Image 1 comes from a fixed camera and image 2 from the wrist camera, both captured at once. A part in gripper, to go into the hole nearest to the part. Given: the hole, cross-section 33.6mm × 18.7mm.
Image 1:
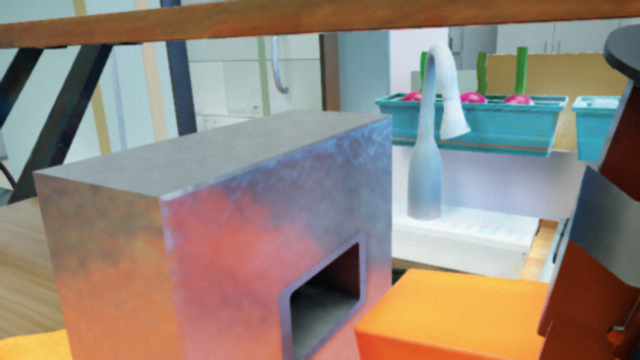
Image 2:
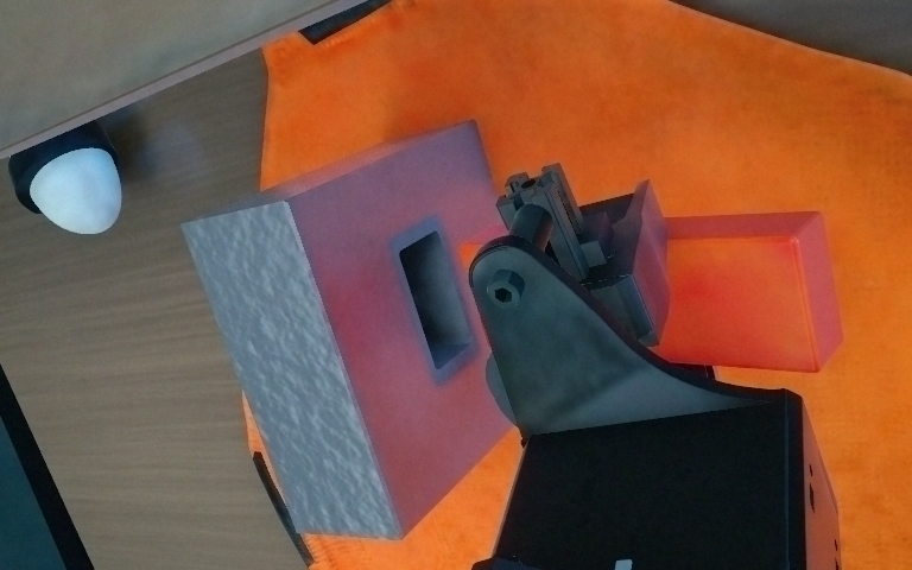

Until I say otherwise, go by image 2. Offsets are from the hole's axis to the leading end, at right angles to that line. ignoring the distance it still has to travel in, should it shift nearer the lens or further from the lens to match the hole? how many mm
nearer the lens, 2.0 mm

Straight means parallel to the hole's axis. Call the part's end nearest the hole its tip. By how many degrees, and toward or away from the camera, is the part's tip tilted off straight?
8 degrees, away from the camera.

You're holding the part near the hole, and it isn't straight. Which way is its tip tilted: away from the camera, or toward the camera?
away

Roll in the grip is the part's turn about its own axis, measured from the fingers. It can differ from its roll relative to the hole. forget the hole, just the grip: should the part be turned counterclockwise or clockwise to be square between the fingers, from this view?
counterclockwise

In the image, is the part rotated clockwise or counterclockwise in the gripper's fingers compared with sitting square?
clockwise

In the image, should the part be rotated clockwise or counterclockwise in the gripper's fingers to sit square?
counterclockwise

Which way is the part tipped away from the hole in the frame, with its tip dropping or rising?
rising

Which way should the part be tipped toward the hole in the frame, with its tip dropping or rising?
dropping

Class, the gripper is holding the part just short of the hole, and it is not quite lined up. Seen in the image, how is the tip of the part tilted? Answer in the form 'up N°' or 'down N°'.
up 6°

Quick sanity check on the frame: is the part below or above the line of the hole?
Above

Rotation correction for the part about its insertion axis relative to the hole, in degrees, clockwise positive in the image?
+3

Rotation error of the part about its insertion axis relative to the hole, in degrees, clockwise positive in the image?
-3
